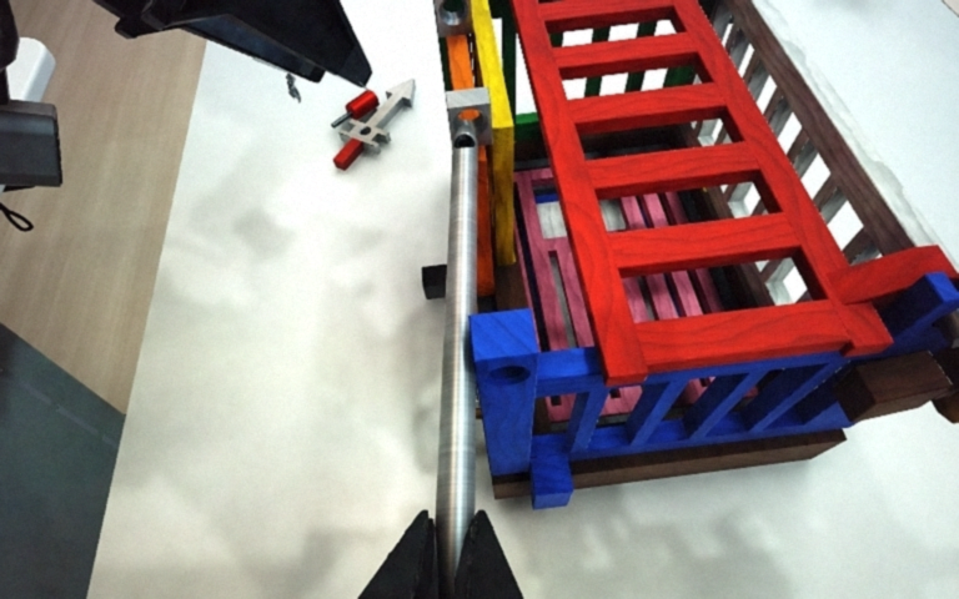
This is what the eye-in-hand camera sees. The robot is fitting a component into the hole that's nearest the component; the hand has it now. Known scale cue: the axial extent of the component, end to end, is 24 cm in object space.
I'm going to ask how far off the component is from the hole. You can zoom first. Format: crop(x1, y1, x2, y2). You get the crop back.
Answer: crop(400, 100, 530, 230)
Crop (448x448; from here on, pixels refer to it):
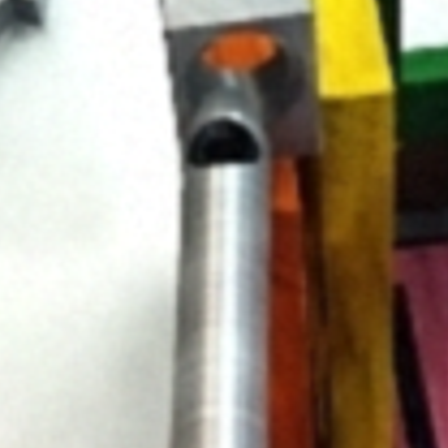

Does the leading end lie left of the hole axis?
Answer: yes
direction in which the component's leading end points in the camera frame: [0.00, -0.83, 0.56]

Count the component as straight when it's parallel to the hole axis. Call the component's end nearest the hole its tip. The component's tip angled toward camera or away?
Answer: away

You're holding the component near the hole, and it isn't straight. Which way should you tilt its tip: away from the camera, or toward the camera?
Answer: toward
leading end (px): (227, 104)

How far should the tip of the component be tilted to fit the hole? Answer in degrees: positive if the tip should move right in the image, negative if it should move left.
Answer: -6°

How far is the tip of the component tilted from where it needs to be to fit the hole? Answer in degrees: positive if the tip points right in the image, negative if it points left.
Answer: +6°
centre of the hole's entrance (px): (244, 79)
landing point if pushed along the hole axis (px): (226, 95)
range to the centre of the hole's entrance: 18.2 cm
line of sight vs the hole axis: 40 deg

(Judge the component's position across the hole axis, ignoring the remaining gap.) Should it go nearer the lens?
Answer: Yes

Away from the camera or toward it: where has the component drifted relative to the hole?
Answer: Away from it
